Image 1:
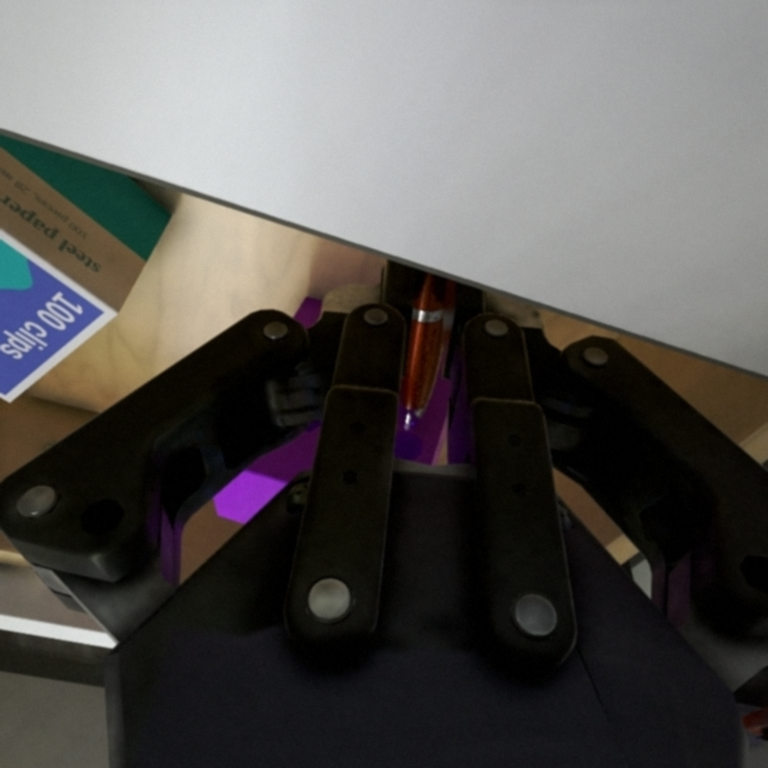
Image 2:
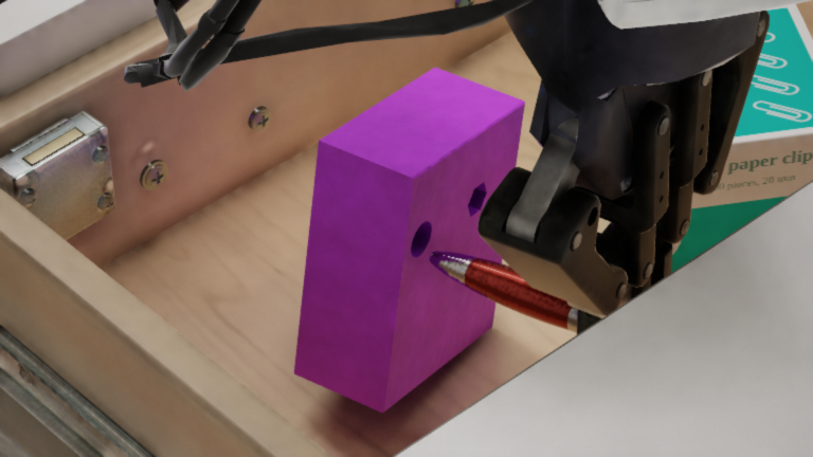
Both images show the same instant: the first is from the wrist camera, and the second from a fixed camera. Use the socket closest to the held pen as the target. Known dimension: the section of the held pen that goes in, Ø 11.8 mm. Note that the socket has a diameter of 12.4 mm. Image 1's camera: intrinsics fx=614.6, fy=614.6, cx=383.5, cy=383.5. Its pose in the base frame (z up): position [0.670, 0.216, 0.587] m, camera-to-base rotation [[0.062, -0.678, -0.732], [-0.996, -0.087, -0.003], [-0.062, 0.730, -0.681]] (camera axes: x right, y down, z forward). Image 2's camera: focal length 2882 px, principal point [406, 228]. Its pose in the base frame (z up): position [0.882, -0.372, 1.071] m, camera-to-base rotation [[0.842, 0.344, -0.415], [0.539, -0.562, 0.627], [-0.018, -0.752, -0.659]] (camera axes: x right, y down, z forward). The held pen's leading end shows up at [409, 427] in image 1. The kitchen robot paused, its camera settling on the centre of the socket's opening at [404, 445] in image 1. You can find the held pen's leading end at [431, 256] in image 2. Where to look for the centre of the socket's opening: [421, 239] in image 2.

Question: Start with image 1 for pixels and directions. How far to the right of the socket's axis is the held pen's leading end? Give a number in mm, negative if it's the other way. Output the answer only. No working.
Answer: 0.6
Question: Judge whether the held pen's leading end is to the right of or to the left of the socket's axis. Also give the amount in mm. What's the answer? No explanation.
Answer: 0.6 mm right
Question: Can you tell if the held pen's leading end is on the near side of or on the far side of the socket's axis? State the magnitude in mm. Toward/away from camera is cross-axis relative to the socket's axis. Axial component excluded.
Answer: 4.6 mm to the far side
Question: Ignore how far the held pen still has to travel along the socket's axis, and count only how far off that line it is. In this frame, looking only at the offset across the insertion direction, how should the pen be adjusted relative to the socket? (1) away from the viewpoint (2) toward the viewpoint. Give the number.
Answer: 2
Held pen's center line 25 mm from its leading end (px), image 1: [416, 377]
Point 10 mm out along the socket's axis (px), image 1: [407, 427]
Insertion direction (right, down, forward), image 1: [-0.06, 0.68, 0.73]
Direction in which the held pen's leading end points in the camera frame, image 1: [-0.06, 0.67, 0.74]
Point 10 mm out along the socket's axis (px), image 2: [447, 250]
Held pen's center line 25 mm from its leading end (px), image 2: [498, 283]
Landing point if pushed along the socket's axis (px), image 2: [420, 251]
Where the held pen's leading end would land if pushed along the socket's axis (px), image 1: [407, 435]
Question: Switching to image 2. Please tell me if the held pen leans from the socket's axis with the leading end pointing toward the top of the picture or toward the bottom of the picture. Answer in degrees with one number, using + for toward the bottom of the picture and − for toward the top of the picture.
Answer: 1
